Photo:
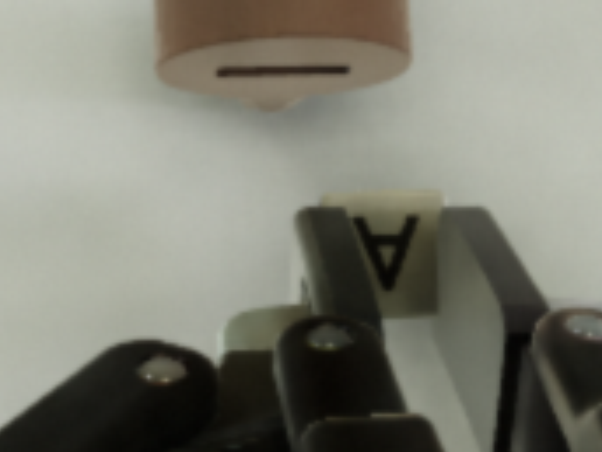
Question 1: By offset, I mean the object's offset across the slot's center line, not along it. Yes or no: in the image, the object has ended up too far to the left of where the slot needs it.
No
